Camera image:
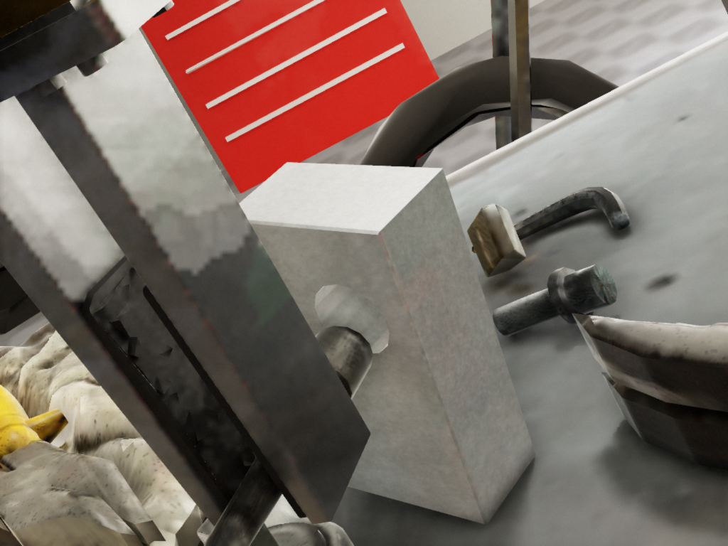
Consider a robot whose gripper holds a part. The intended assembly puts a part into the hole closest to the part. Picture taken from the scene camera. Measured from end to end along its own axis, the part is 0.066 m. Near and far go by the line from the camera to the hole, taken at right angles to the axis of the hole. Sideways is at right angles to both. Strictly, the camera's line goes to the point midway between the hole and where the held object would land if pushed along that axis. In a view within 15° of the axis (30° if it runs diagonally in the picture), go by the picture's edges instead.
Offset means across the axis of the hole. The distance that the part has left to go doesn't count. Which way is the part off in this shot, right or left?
It's off to the right.
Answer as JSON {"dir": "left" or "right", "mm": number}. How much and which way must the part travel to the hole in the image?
{"dir": "left", "mm": 3.1}
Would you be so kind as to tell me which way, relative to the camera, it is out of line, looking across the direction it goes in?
Away from the camera
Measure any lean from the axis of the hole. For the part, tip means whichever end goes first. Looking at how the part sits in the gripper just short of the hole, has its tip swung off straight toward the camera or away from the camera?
Its tip has swung 17.7° away from the camera.
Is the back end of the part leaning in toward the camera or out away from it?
toward
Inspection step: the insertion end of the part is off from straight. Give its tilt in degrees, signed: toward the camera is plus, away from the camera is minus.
-17.7°
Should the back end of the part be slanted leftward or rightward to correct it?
It should be slanted leftward.
